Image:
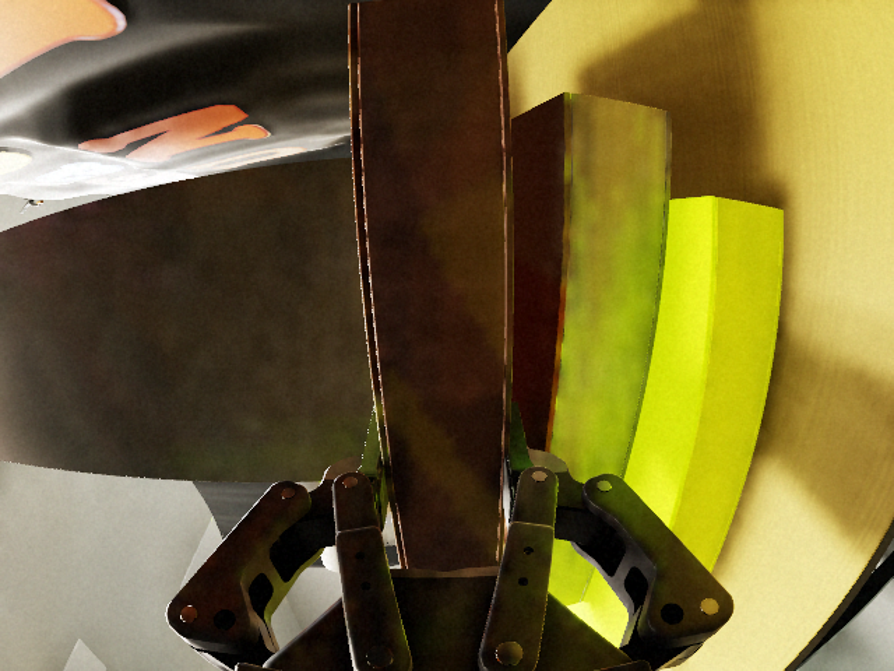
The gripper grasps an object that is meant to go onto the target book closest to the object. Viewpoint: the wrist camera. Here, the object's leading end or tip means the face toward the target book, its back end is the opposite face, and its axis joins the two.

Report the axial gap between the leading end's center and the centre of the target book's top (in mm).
11.8 mm
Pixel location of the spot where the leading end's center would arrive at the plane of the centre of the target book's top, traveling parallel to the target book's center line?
(496, 354)
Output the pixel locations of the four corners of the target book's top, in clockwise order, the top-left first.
(462, 145), (564, 89), (515, 618), (462, 449)
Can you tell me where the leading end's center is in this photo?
(473, 356)
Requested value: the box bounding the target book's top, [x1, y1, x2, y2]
[462, 89, 564, 618]
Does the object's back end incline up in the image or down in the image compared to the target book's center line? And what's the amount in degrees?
up, 0.3 deg
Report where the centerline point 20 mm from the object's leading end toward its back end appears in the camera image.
(434, 359)
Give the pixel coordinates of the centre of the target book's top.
(491, 359)
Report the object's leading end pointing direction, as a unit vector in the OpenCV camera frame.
[1.00, -0.06, 0.06]
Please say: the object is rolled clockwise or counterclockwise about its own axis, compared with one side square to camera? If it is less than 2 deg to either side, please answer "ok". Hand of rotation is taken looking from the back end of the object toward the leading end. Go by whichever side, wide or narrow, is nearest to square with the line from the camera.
clockwise
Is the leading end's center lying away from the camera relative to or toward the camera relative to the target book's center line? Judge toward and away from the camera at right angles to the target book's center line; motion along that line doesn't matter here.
toward
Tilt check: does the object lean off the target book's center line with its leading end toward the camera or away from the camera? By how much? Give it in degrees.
toward, 4.0 deg
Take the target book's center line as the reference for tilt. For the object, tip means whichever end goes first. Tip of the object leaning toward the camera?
Yes
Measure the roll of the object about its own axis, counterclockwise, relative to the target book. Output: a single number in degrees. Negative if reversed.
+0.7
